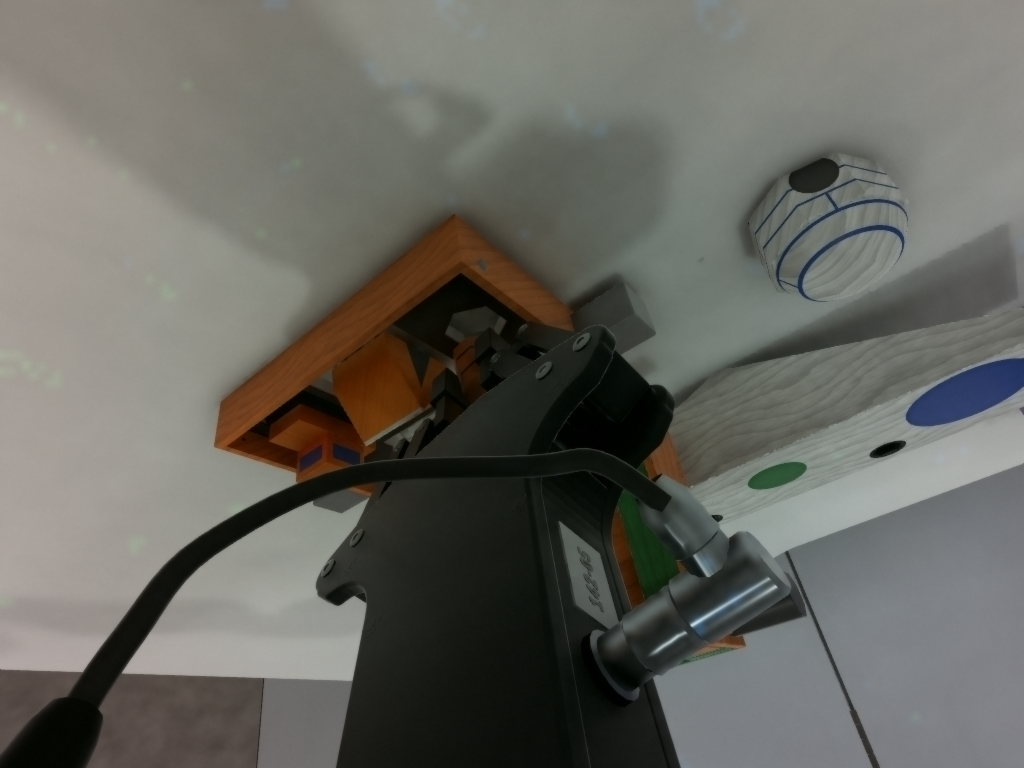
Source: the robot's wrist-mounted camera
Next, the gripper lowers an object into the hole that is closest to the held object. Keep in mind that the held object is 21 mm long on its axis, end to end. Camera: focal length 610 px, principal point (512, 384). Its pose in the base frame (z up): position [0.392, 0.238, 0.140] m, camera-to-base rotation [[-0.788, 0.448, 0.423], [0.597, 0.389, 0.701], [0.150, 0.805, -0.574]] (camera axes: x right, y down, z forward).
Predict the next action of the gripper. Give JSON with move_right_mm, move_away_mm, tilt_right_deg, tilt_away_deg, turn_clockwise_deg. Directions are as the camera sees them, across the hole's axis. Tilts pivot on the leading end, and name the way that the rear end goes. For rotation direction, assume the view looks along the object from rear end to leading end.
{"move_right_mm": 1.3, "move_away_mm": -10.2, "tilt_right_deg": -6, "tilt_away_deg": 17, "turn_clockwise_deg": 0}
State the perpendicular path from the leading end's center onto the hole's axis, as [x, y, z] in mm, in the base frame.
[-6.9, -7.7, 0.0]
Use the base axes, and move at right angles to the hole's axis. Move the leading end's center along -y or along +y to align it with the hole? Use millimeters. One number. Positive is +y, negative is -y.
-7.7
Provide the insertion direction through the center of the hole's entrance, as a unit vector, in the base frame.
[0.00, 0.00, -1.00]
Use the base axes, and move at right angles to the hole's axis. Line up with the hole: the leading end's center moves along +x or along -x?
-x
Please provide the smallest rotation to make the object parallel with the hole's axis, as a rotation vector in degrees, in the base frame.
[-10, 15, 0]
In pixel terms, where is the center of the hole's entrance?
(475, 328)
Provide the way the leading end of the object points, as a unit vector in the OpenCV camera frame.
[-0.24, -0.59, 0.77]
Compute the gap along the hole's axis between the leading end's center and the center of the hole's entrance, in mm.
2.5 mm
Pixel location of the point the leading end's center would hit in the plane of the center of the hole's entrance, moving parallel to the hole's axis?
(474, 348)
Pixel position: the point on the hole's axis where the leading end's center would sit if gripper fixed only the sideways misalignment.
(476, 333)
